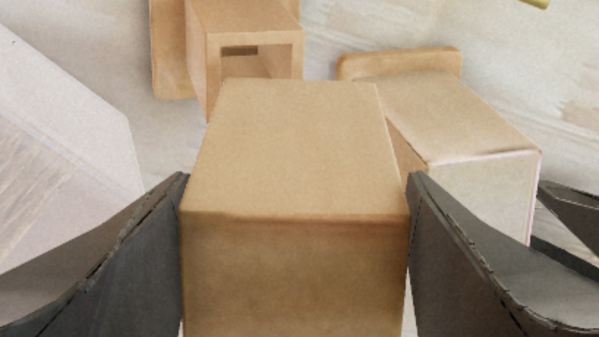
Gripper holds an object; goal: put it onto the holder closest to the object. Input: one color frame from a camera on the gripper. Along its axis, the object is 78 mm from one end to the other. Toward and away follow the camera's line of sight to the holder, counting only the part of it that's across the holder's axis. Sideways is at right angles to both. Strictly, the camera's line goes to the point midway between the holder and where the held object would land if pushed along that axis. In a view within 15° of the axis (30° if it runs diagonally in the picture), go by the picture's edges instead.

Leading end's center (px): x=299, y=149
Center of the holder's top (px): x=256, y=78
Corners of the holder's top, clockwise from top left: x=204, y=33, x=306, y=29, x=303, y=119, x=206, y=127
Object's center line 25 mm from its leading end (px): x=297, y=188
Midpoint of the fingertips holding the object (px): x=298, y=164
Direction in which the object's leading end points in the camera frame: [-0.06, -0.35, 0.93]
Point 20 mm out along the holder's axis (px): x=270, y=103
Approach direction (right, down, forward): [-0.32, -0.40, 0.86]
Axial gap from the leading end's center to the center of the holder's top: 31 mm
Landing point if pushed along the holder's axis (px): x=275, y=107
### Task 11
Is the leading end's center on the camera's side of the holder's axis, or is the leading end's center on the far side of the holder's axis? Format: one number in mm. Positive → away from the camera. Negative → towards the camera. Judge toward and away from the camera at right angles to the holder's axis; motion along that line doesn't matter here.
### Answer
12
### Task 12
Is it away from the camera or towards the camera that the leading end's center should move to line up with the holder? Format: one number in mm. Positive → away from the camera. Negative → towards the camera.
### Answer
-12
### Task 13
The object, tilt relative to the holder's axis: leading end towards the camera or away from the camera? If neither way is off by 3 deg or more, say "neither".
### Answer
Away
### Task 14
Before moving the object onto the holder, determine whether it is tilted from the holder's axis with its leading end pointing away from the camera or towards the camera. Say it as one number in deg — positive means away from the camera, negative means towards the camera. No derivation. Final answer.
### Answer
11
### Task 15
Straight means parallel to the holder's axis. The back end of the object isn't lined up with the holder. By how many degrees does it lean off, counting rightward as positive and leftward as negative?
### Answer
-12°
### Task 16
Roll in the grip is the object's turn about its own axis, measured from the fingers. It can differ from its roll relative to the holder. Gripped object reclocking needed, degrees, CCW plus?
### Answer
+2°
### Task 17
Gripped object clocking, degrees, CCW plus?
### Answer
-2°
